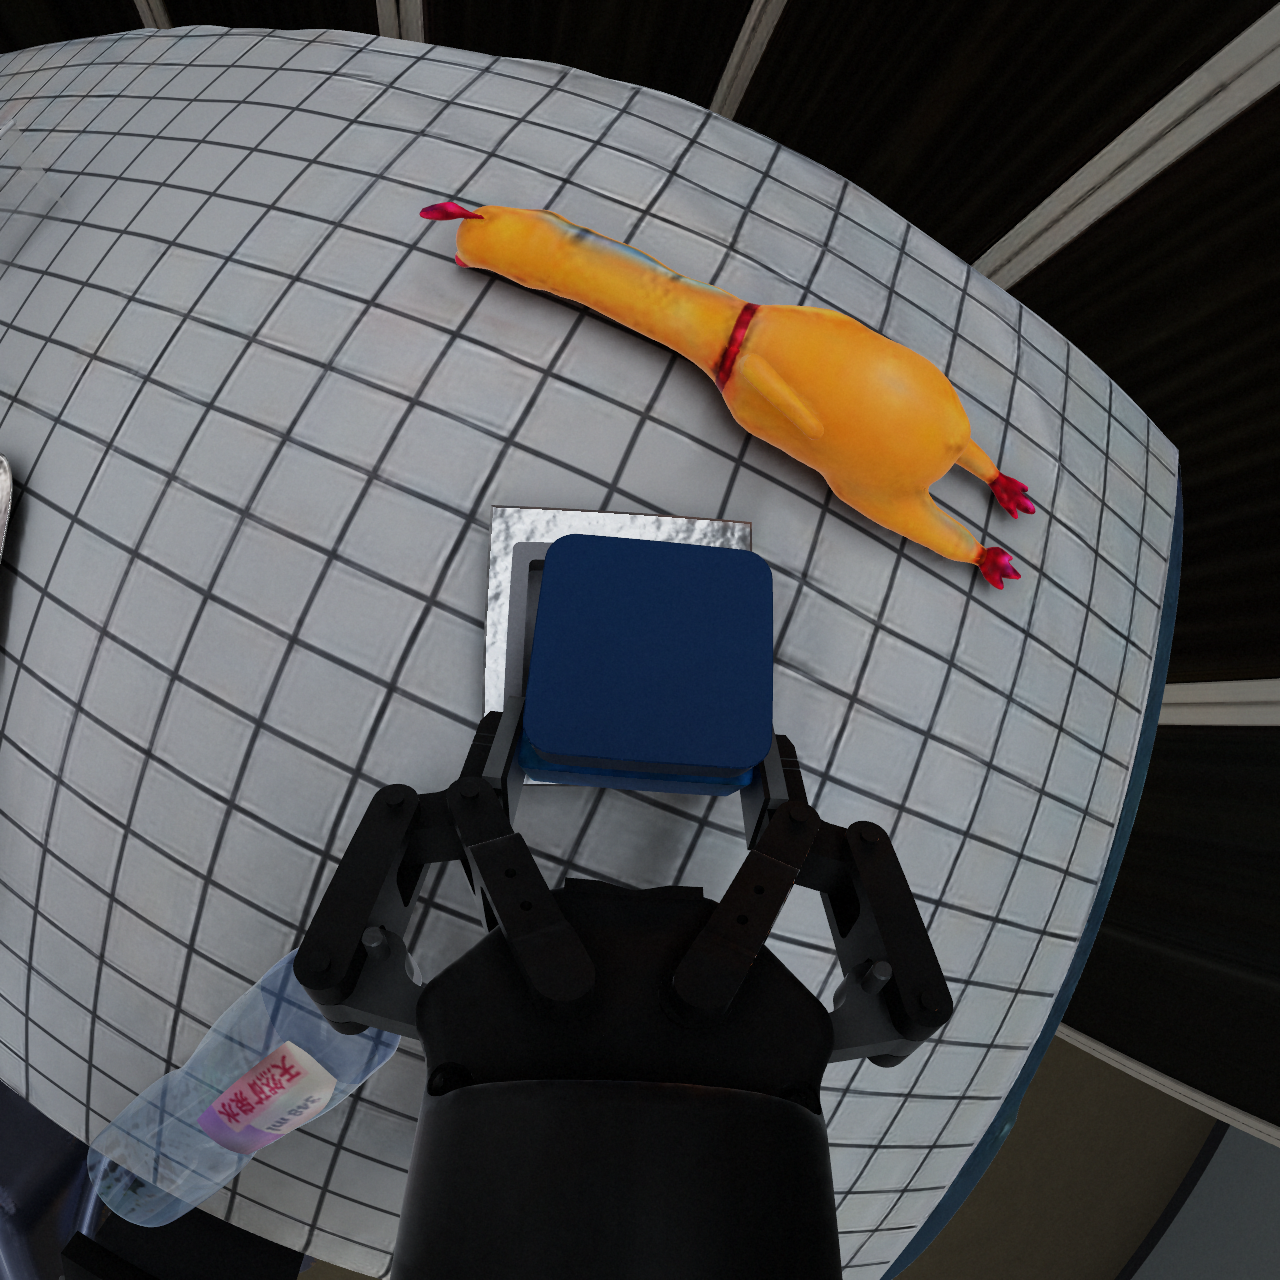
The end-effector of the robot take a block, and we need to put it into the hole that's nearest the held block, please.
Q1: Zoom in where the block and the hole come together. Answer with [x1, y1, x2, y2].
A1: [370, 490, 820, 940]
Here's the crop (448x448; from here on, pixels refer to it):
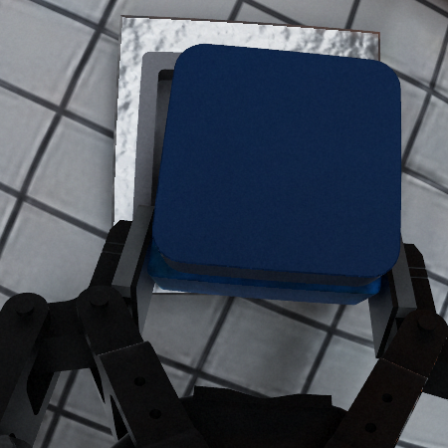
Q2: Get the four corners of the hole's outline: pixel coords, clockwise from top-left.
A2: (155, 64), (336, 73), (334, 258), (149, 258)
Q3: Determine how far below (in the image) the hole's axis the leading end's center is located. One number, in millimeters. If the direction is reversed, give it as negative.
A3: 14.7
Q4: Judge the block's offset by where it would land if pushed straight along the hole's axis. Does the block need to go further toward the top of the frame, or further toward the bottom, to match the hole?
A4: Further toward the top
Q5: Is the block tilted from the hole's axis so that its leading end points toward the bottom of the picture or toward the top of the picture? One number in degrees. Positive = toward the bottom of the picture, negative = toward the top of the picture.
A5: 15
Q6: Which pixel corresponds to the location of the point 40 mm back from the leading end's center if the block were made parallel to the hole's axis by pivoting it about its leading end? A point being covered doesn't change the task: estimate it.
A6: (299, 204)
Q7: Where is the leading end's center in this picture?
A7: (270, 203)
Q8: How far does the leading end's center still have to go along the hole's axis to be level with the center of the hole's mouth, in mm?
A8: Hard to tell from nearly end-on: about 15 to 40 mm. A side view would settle it.
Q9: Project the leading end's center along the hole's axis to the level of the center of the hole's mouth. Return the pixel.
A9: (259, 203)
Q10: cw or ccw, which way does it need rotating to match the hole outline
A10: ccw
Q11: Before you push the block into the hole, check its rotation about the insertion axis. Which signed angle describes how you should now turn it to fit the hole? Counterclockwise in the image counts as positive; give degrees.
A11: +8°
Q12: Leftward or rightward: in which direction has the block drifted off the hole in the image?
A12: Rightward
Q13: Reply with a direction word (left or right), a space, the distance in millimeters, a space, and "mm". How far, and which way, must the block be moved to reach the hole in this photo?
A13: left 5.4 mm
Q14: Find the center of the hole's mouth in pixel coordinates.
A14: (245, 163)
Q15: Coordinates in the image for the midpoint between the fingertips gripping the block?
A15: (266, 238)
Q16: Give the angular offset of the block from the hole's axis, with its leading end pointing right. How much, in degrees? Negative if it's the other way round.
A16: 7
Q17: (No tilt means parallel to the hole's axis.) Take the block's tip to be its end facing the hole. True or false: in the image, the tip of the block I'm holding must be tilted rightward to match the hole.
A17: False
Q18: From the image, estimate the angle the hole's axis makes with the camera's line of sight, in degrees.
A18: 10°
